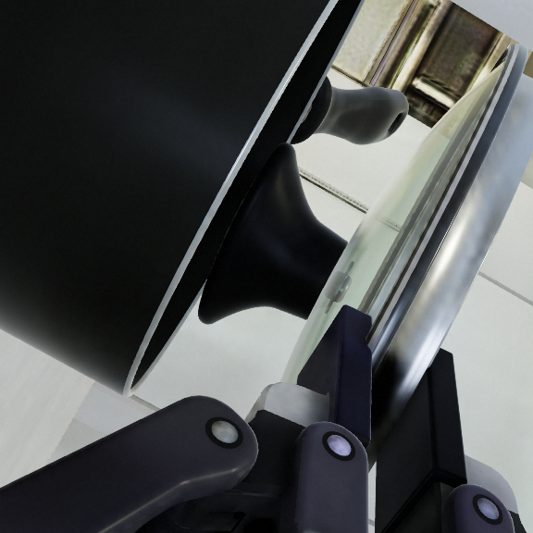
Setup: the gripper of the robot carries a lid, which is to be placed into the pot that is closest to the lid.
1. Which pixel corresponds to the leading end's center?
(232, 230)

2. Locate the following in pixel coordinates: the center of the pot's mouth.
(266, 162)

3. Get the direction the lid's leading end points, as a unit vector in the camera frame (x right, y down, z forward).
[-0.88, -0.47, 0.00]

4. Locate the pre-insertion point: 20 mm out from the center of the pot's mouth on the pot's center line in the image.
(322, 194)

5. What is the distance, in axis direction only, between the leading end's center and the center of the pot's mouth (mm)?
1.4 mm

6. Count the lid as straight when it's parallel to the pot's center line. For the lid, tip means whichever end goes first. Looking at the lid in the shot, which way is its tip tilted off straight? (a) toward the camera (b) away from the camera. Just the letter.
b

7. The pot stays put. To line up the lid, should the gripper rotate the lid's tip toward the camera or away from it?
Rotate the tip 6° toward the camera.

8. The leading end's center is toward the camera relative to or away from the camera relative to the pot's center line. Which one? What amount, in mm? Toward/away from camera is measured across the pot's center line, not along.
Can't tell exactly from this view: probably between 21.0 mm toward and 2.0 mm toward. A closer look or another angle would help.

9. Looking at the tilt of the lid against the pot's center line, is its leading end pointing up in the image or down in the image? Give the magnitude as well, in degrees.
Down, 1 degree
